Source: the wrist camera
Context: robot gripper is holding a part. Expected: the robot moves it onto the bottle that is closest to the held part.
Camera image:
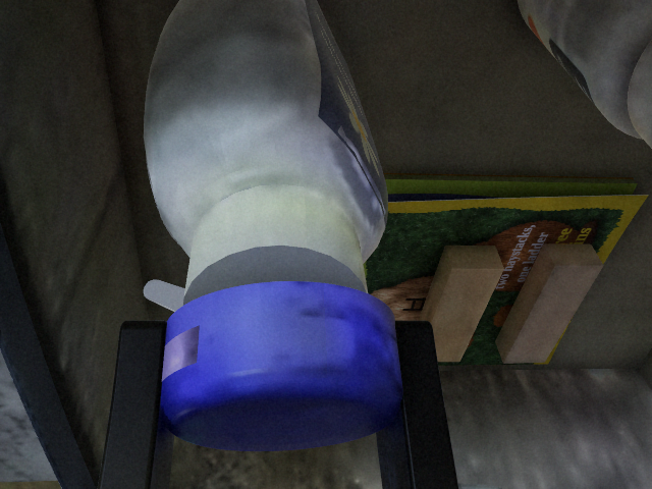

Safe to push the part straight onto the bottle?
Not yet. Tilt the part's tail end 17° to the near side, pivoting on its leading end. Shift the part 0.7 mm left and 6.6 mm to the far side. Then push it straight on.
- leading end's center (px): x=281, y=328
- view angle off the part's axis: 67°
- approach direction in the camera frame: [-0.08, -0.66, 0.74]
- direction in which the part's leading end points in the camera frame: [-0.06, -0.86, 0.51]
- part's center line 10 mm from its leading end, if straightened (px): x=282, y=375
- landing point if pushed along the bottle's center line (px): x=280, y=290
